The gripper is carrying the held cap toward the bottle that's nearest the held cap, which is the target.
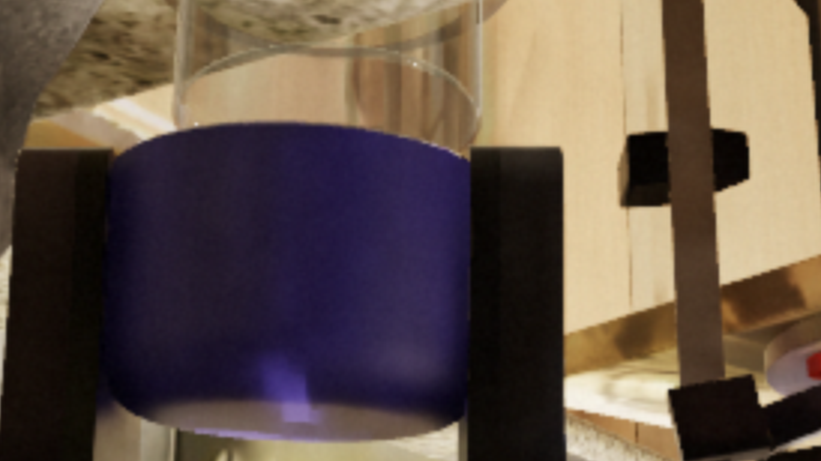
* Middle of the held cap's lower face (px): (300, 181)
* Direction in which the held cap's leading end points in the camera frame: [0.04, -0.97, 0.26]

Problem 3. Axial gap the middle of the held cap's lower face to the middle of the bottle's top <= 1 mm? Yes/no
No
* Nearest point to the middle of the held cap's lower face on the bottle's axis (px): (324, 171)
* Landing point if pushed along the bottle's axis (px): (302, 134)

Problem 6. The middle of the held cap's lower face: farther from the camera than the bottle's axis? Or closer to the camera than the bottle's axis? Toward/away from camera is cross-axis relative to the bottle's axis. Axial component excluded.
Farther

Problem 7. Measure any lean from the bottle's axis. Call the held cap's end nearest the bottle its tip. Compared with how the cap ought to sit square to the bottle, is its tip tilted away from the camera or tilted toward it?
Toward it

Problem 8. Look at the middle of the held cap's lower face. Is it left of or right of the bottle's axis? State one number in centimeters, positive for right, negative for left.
-0.2

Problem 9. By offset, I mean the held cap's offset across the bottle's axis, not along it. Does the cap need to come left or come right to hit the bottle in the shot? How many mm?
Right, 2 mm
